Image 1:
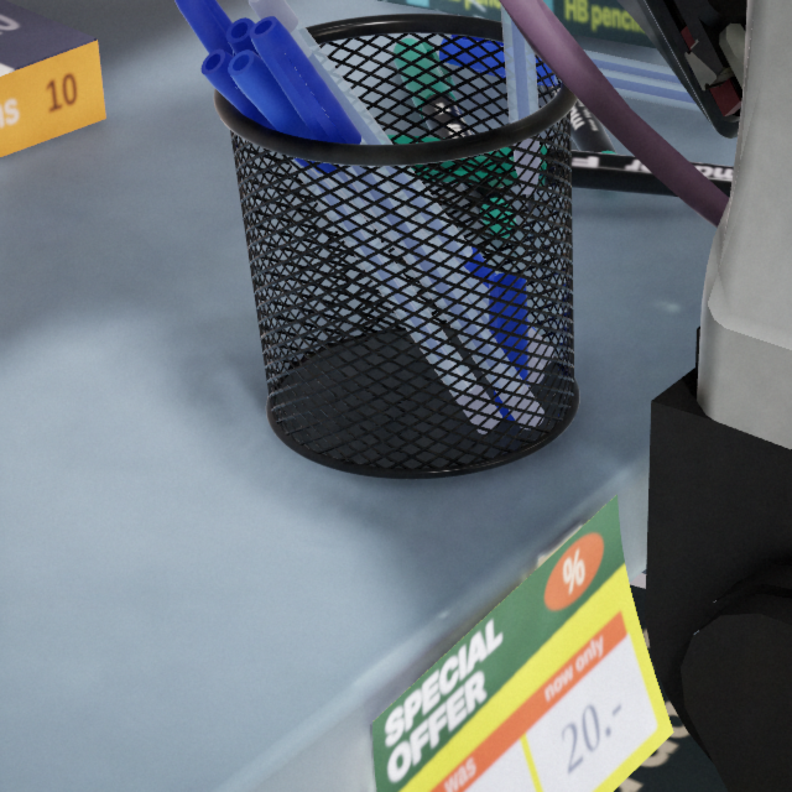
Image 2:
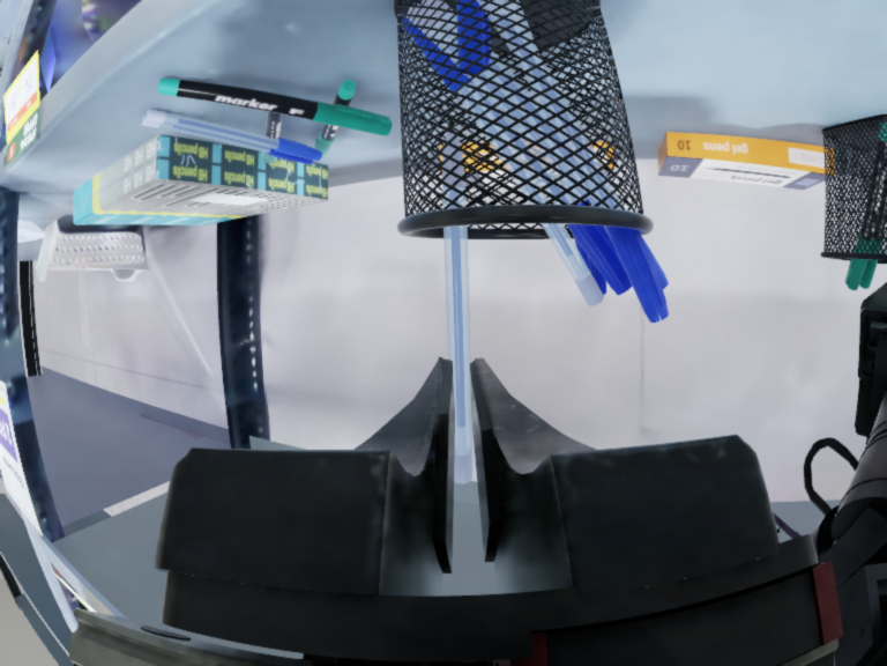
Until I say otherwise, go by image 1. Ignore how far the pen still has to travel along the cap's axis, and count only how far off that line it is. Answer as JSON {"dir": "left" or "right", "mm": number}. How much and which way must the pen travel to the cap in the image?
{"dir": "left", "mm": 6.6}

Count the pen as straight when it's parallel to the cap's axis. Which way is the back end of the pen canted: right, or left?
It's canted left.

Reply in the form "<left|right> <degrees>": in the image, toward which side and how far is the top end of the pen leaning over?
left 2

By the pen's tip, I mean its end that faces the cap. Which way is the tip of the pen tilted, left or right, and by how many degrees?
Right, 2 degrees

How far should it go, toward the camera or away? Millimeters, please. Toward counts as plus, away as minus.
+3.9 mm

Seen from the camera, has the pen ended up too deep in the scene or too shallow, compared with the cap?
Too deep

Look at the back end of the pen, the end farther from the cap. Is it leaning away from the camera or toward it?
Away

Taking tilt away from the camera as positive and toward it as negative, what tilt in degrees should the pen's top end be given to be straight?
-2°
